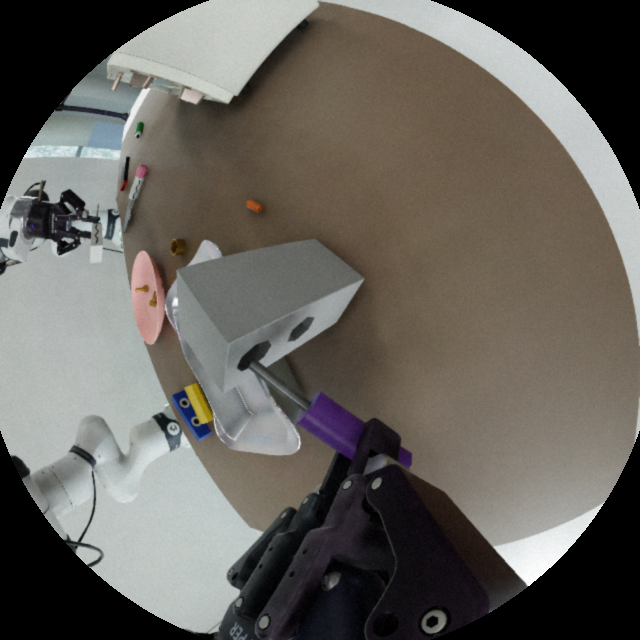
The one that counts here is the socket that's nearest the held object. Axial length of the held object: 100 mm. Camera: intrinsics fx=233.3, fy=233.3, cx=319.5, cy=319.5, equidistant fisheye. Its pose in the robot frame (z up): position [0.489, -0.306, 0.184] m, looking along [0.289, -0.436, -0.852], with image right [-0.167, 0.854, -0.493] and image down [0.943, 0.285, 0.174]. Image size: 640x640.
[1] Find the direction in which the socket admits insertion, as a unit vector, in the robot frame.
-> [-0.44, -0.90, 0.00]
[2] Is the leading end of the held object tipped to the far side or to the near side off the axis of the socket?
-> near side
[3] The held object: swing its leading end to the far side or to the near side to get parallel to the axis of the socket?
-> far side
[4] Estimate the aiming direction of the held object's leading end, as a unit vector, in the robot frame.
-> [-0.43, -0.86, 0.25]
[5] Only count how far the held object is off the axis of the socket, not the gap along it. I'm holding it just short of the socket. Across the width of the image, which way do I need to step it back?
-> To the right.
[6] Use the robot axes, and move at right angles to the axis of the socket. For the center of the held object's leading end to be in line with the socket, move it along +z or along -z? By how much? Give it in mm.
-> -z, 7.5 mm
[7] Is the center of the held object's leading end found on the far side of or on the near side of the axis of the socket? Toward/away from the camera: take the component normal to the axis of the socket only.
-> near side
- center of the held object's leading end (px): (251,362)
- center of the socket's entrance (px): (254,356)
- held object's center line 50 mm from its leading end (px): (329,422)
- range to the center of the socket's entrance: 12.7 cm
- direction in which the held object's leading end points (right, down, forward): [-0.79, -0.61, 0.04]
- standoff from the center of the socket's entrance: 4.1 mm
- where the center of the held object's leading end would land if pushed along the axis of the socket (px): (246,356)
